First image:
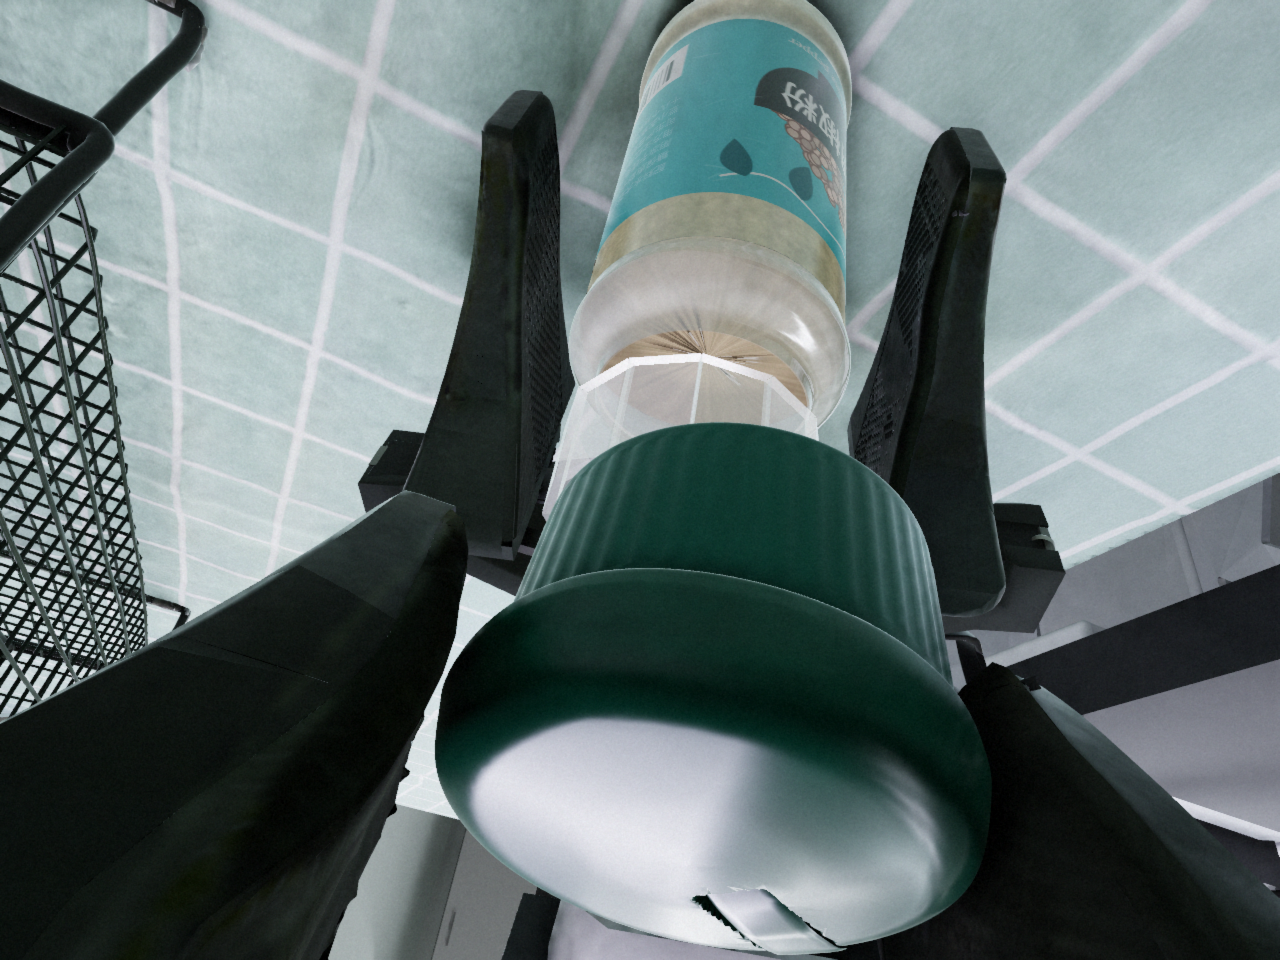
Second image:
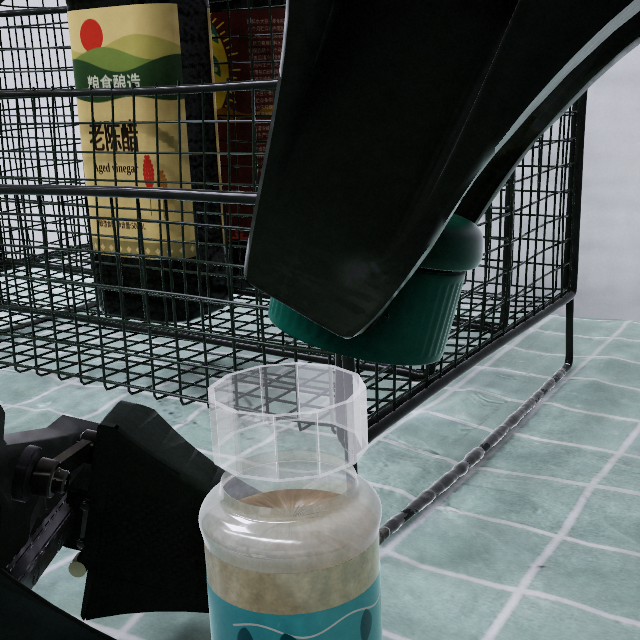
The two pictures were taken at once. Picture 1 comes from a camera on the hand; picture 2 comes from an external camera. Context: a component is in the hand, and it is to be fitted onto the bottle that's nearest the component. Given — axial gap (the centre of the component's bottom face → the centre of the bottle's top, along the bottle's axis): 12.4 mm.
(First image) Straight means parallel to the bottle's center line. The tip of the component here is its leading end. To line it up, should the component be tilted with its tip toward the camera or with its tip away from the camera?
Tilt it 15° with its tip toward the camera.
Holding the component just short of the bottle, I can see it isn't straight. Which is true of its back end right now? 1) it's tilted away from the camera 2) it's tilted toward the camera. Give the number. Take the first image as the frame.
2
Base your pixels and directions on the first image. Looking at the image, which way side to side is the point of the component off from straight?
Right
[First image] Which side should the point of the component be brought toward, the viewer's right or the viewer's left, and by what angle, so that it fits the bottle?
The viewer's left, 2°
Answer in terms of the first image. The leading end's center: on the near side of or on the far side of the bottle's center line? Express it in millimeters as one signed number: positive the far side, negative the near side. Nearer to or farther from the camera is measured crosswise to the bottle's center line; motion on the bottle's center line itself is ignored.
-14.4
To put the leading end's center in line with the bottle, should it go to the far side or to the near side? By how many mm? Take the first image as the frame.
14.4 mm to the far side
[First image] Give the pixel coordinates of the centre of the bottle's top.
(677, 533)
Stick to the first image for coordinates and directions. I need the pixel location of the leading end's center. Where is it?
(730, 576)
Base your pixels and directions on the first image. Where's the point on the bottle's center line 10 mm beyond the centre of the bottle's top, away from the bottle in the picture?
(665, 613)
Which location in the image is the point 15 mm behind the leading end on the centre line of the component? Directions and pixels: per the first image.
(711, 724)
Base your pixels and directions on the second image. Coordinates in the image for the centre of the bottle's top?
(285, 386)
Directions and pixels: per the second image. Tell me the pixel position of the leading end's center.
(355, 333)
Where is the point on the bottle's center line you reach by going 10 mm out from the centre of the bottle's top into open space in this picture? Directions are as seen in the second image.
(283, 338)
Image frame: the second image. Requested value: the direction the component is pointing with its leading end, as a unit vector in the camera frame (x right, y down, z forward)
[-0.22, 0.94, 0.25]
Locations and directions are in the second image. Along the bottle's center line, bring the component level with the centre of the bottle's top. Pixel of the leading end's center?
(357, 396)
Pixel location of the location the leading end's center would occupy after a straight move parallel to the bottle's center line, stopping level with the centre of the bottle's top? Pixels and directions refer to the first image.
(741, 463)
